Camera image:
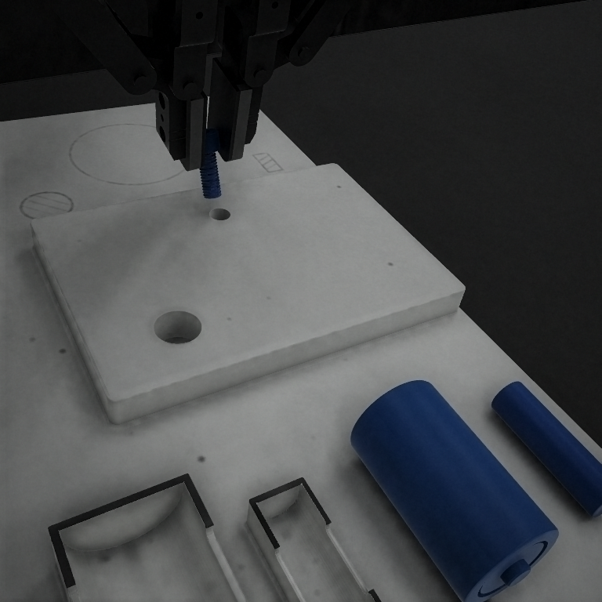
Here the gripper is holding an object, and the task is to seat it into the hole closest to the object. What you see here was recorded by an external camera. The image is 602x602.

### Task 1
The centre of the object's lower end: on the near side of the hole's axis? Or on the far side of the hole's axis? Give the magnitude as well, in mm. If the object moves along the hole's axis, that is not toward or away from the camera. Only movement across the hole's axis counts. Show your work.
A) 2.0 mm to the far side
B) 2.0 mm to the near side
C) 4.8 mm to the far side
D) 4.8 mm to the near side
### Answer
Bottom at (212,195), hole at (219,214)
Gap along the axis ≈ 7.9 mm
Pushed straight in, it lands at (211,210)
Its miss has a component of 2.6 px to the far side
Scale that way ≈ 1.29 px/mm
Offset = 2.6 / 1.29 = 2.0 mm
Answer: A

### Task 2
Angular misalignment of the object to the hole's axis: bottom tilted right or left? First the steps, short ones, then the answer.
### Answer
Bottom at (212,195)
20 mm back along its center line: (205,150)
If it were straight, that would be at (214,155)
The difference has a component of 8.7 px left
At about 2.42 px/mm, that's 8.7 / 2.42 = 3.6 mm
Its top leans asin(3.6 / 20) = 10° that way, so its bottom points right
Answer: Right

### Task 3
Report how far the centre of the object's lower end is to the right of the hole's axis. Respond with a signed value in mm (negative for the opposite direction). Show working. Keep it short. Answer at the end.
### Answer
Bottom at (212,195), hole at (219,214)
Gap along the axis ≈ 7.9 mm
Pushed straight in, it lands at (211,210)
Its miss has a component of 8.2 px left
Scale that way ≈ 2.28 px/mm
Offset = 8.2 / 2.28 = 3.6 mm
Answer: -3.6

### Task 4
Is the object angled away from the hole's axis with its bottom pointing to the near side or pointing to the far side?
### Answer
Near side

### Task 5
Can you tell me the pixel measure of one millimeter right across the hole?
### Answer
2.3
